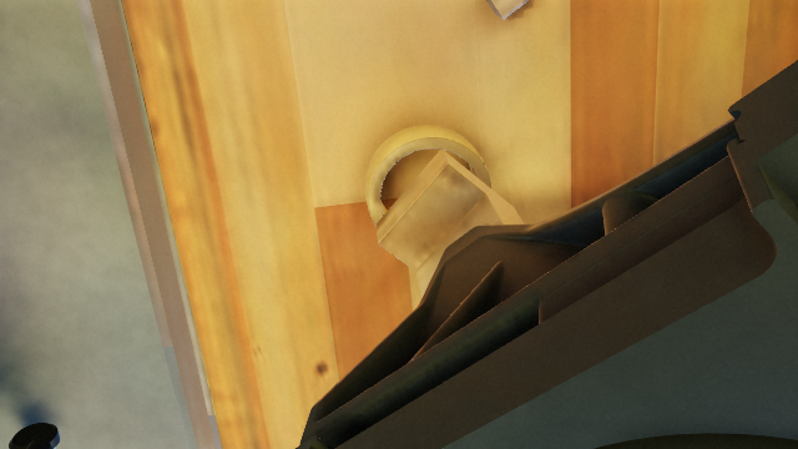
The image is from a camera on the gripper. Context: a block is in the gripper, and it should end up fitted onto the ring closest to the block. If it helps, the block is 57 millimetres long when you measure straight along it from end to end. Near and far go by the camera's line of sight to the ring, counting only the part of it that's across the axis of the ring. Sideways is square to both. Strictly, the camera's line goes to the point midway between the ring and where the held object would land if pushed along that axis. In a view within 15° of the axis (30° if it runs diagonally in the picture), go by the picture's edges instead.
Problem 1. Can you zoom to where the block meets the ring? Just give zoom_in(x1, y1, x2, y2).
zoom_in(270, 80, 550, 360)
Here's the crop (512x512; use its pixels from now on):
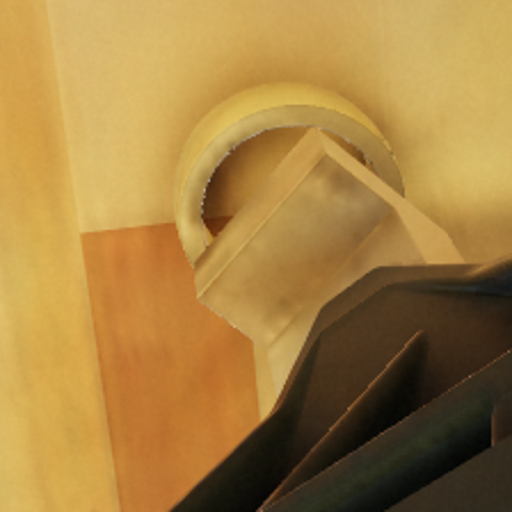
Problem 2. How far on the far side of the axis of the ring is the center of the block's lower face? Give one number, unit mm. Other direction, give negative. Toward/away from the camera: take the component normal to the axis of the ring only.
-2.1
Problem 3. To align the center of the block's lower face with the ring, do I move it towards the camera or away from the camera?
away
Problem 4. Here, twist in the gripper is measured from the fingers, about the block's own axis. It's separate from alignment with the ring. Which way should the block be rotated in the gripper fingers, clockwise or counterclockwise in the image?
Clockwise
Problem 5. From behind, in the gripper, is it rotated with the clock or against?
against
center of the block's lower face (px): (319, 248)
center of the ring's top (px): (293, 215)
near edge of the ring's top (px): (252, 112)
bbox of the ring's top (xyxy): [178, 105, 406, 320]
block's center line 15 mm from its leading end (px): (332, 283)
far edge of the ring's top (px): (332, 311)
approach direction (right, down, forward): [-0.09, -0.37, 0.92]
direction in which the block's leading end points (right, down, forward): [-0.07, -0.36, 0.93]
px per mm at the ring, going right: 5.7
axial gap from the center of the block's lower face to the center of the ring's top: 23.3 mm
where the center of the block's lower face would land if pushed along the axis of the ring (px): (300, 200)
